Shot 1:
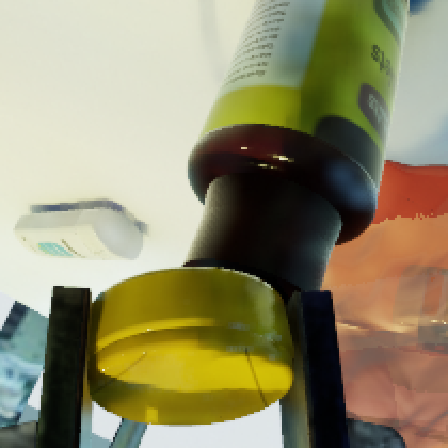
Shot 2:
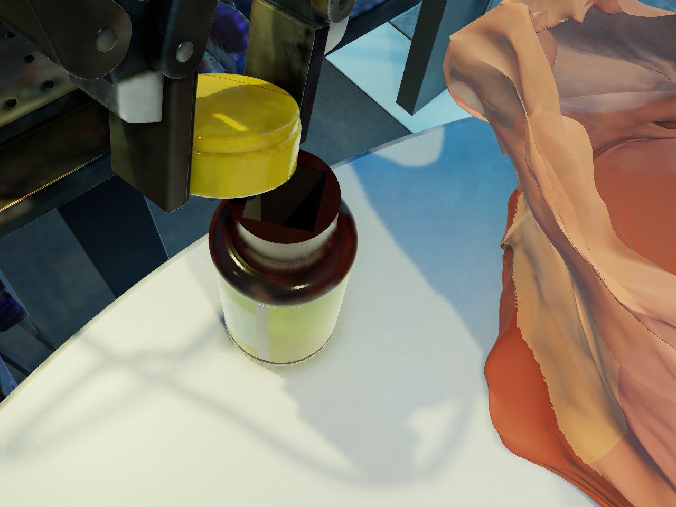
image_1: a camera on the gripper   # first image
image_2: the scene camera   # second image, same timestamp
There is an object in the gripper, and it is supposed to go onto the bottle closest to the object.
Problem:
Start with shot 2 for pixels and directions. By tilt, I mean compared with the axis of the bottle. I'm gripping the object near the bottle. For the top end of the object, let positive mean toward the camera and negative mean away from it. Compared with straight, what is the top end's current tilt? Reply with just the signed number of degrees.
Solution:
-27

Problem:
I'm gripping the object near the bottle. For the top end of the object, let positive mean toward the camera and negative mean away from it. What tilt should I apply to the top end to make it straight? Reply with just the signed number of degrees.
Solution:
27

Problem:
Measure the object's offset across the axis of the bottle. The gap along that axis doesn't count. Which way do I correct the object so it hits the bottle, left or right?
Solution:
right

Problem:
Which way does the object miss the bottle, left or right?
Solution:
left

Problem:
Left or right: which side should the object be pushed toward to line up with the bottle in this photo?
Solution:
right

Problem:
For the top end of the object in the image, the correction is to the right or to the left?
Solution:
left

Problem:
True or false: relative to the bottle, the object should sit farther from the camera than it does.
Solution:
False

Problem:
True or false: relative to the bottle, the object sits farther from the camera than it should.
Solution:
True

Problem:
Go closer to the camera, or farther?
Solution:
Closer.
